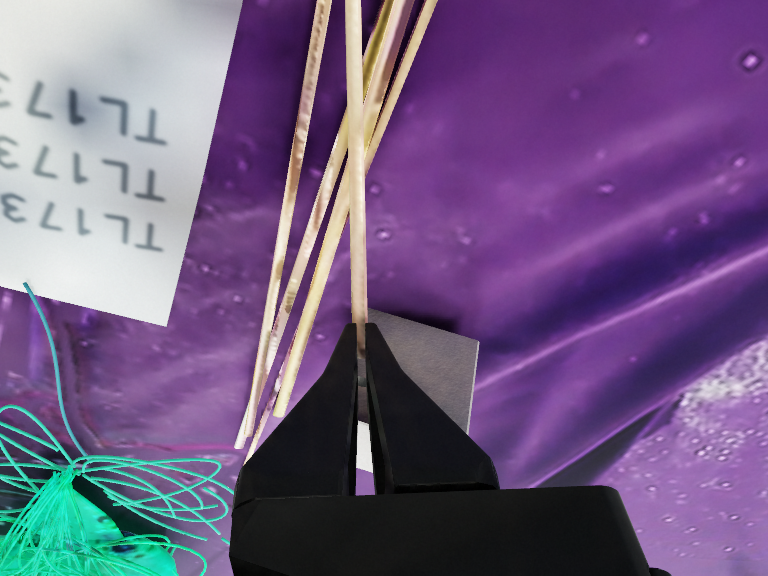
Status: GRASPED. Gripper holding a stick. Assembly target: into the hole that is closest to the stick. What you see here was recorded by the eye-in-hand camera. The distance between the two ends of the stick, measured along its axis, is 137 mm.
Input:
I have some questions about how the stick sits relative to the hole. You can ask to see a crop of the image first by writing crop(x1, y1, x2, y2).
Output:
crop(300, 290, 440, 430)
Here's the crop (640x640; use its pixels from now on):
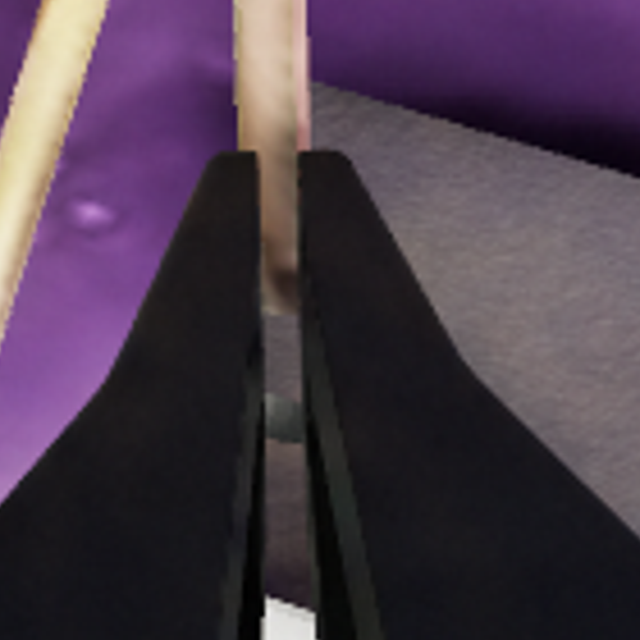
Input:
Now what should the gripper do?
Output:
Swing the stick's rear end 11 deg right, pivoting on its leading end. Shift the stick 0.22 cm right. Then guide it straight in.
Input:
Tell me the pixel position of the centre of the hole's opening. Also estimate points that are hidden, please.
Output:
[278, 418]
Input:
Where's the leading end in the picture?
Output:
[276, 301]
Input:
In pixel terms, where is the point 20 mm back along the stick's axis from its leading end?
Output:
[271, 72]
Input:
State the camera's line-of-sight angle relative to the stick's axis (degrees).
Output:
48 deg
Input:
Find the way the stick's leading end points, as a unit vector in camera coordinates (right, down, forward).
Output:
[-0.01, 0.82, 0.57]
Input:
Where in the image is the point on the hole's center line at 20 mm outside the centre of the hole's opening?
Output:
[329, 222]
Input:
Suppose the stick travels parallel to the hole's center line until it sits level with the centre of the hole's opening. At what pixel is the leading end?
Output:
[249, 412]
